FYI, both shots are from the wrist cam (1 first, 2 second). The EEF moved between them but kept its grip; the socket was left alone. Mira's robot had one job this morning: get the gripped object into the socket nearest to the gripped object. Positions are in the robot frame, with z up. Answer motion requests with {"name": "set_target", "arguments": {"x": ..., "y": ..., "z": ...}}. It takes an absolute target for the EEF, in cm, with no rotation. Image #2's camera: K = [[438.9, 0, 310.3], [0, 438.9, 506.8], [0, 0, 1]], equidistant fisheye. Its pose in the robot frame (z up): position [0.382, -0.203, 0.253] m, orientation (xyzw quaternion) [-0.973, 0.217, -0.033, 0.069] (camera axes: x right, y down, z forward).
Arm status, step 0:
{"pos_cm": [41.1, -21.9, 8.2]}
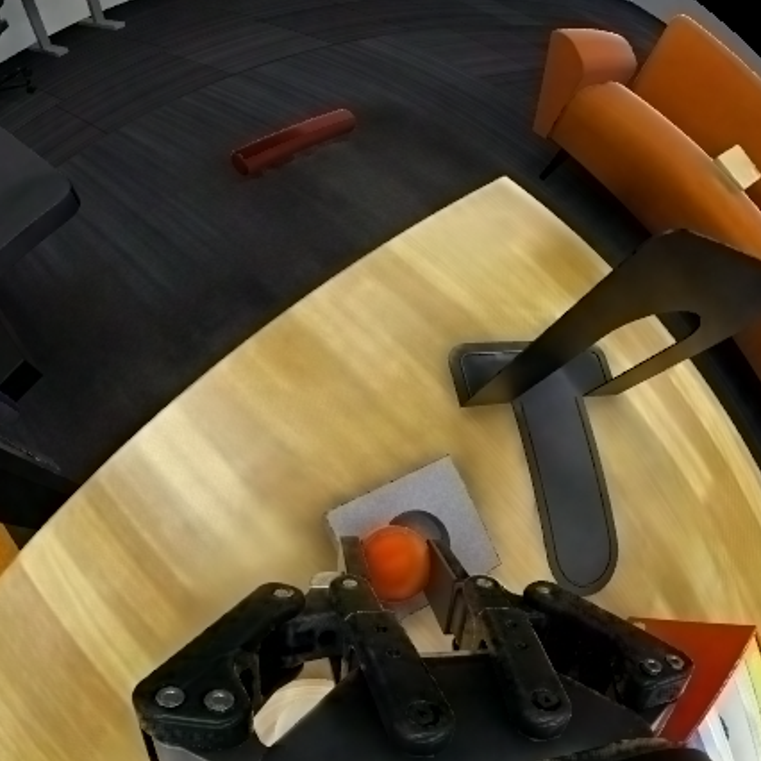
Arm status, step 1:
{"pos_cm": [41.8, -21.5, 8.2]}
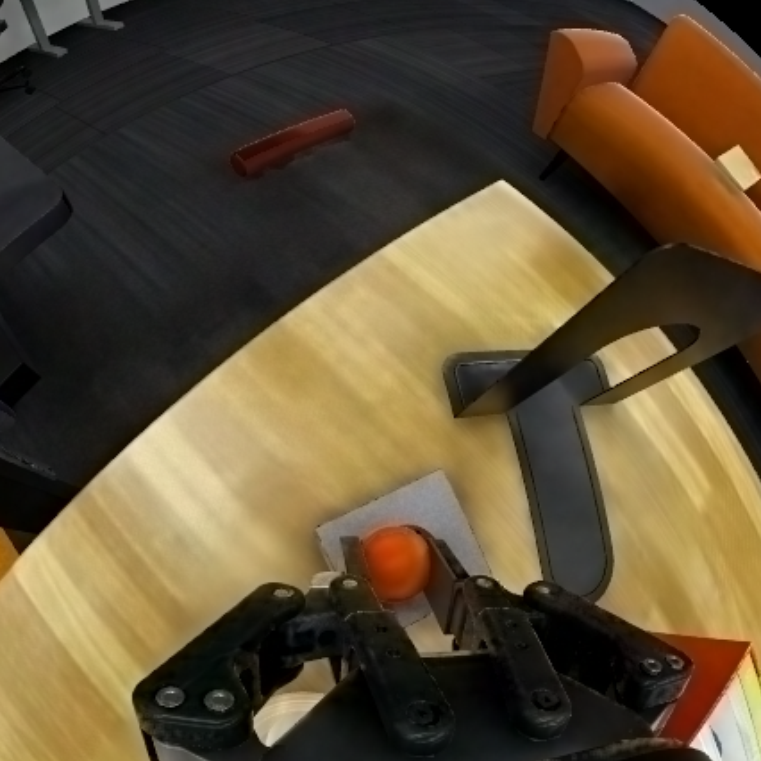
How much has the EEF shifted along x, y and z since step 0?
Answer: [0.7, 0.4, 0.0]
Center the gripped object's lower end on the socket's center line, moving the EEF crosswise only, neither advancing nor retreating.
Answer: {"name": "set_target", "arguments": {"x": 42.9, "y": -21.9, "z": 8.2}}
